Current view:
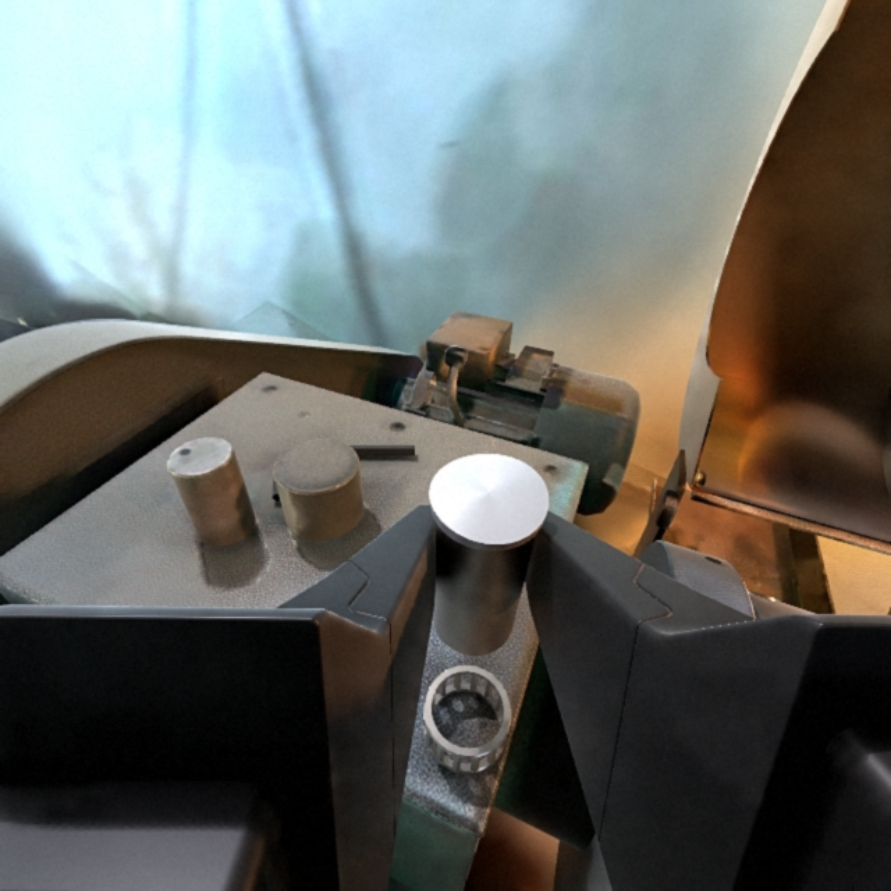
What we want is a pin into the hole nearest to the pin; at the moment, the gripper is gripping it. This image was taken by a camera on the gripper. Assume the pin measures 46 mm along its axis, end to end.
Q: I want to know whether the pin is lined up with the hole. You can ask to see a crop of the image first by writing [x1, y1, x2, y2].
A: [290, 460, 670, 840]
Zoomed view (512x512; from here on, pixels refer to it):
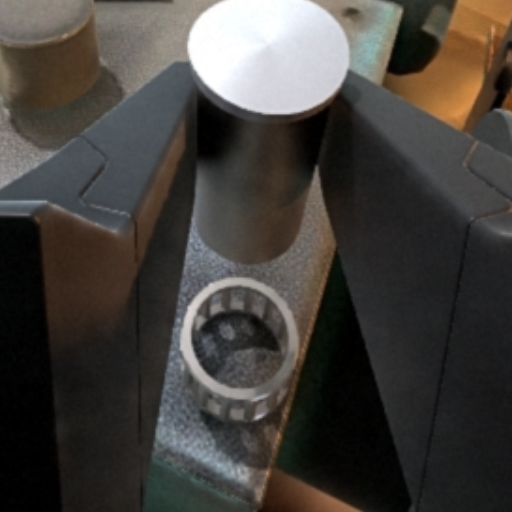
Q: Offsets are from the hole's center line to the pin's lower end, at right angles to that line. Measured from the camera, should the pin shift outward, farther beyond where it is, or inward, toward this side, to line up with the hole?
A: Inward
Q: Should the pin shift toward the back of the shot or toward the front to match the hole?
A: Toward the front
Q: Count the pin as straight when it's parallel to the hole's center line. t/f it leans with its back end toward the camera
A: true
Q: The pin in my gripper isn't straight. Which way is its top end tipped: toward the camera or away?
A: Toward the camera.
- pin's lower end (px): [247, 211]
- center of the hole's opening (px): [239, 334]
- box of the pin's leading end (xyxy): [193, 164, 301, 265]
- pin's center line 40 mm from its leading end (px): [265, 72]
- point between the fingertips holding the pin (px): [247, 93]
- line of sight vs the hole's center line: 22 degrees
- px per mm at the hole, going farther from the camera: 5.0
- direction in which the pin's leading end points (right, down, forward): [-0.02, 0.73, 0.68]
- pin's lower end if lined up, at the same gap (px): [252, 249]
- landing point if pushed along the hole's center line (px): [235, 299]
